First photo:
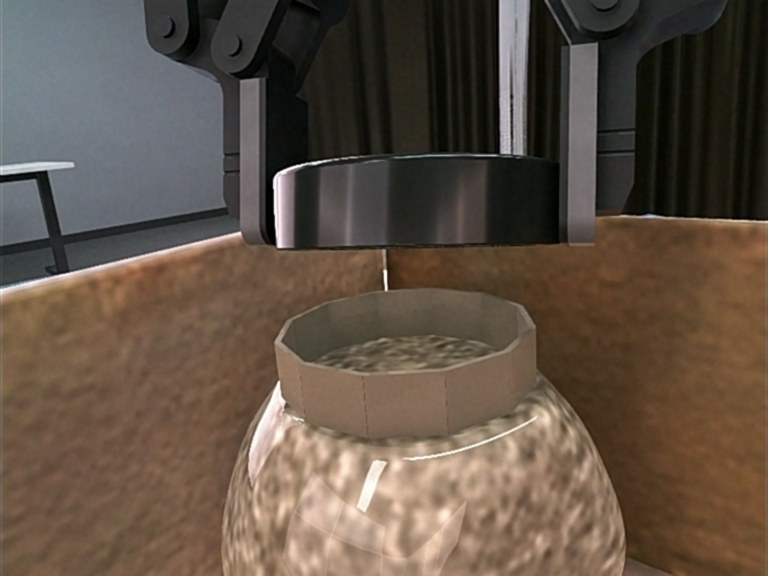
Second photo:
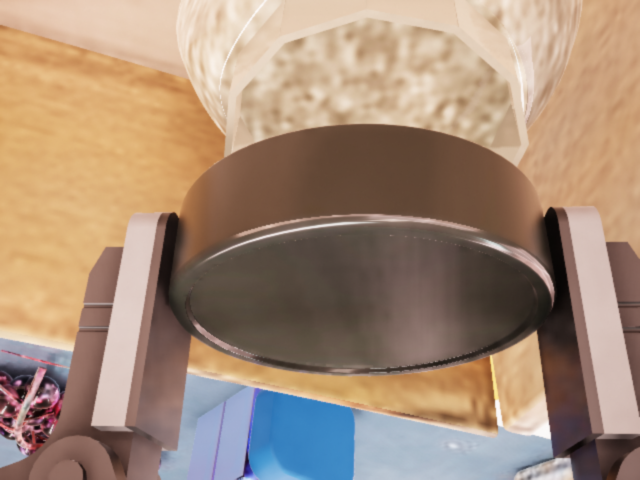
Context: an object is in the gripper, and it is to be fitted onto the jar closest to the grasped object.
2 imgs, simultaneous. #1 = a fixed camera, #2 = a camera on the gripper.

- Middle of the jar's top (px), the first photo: (403,322)
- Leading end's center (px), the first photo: (419,247)
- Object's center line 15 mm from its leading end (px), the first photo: (418,182)
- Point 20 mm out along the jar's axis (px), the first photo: (397,237)
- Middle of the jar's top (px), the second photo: (372,151)
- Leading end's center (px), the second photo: (358,236)
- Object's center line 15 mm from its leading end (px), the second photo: (359,310)
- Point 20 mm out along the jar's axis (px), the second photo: (373,225)
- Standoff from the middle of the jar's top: 16 mm
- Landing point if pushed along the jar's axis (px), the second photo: (359,178)
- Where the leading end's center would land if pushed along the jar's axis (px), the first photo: (423,313)
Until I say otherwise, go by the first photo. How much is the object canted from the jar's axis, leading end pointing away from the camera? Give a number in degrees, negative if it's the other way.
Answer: -13
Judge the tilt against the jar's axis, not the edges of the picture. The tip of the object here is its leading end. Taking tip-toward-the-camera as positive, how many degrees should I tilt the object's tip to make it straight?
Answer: -13 degrees
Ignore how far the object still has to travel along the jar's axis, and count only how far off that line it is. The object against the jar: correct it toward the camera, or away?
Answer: toward the camera
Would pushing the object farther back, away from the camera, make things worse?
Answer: Yes
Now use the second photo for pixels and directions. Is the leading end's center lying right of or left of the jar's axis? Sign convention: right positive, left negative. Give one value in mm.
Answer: -3
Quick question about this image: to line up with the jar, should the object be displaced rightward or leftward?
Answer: It should be displaced rightward.
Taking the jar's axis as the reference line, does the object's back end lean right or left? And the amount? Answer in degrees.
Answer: Right, 1 deg
